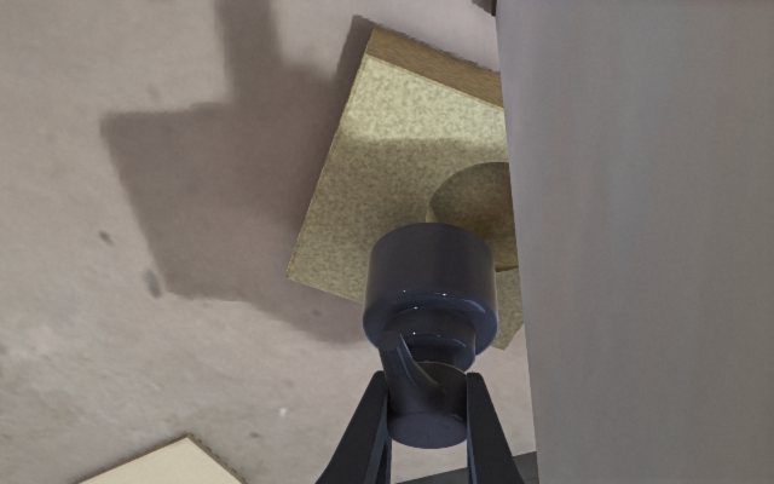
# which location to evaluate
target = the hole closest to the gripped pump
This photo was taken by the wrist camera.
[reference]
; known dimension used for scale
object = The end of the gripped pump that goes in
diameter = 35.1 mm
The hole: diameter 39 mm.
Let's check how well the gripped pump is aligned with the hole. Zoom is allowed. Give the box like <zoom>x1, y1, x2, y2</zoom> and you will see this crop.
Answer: <zoom>240, 90, 630, 480</zoom>
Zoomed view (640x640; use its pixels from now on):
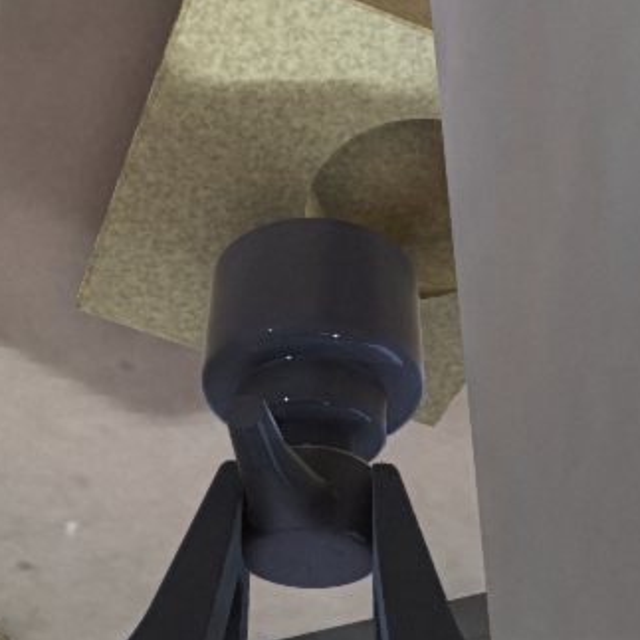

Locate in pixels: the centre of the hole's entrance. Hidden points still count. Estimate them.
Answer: [414, 214]

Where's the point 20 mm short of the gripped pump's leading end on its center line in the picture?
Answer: [311, 385]

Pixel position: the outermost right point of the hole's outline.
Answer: [525, 209]

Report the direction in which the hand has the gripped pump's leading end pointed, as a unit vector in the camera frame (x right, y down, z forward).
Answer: [0.07, -0.74, 0.67]

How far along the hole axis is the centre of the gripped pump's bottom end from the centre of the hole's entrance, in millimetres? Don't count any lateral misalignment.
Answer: 16 mm

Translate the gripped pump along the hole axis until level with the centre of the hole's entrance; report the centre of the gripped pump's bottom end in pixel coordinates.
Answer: [315, 235]

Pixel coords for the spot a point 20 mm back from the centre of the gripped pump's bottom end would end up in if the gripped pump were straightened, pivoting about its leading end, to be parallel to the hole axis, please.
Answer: [311, 367]

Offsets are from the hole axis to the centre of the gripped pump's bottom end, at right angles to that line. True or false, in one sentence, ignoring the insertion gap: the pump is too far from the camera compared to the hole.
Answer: True, it is too far from the camera.

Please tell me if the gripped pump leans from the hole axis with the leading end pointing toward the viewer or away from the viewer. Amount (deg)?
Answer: 12° toward

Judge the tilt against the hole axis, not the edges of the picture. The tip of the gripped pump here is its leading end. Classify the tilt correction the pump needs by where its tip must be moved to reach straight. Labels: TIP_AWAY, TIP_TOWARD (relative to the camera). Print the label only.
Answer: TIP_AWAY
